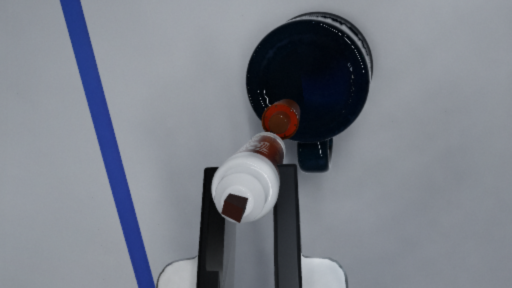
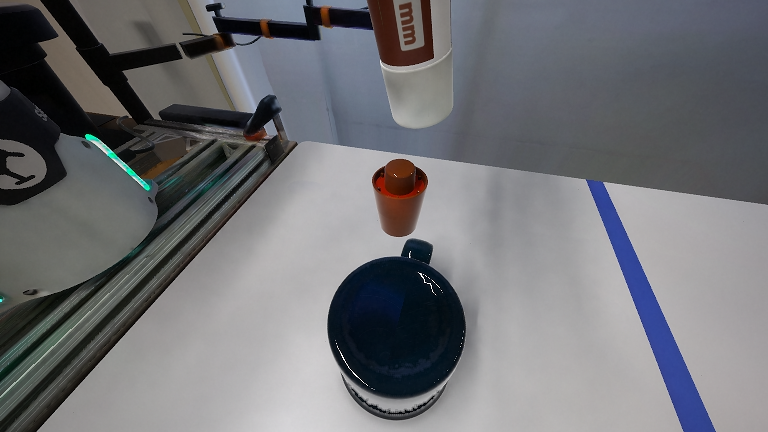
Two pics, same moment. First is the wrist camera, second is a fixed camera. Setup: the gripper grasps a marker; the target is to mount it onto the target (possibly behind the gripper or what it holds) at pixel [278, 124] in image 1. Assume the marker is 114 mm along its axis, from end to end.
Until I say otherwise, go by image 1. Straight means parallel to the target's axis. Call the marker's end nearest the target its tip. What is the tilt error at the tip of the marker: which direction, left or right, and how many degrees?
Left, 8°
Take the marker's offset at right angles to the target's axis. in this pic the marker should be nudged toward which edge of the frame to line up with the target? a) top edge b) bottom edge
a
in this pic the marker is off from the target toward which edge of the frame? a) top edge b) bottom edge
b
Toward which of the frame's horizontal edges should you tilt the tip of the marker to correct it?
Toward the top edge
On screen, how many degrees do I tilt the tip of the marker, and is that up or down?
12°, up
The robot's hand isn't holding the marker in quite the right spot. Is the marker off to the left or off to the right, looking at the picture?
It's off to the left.
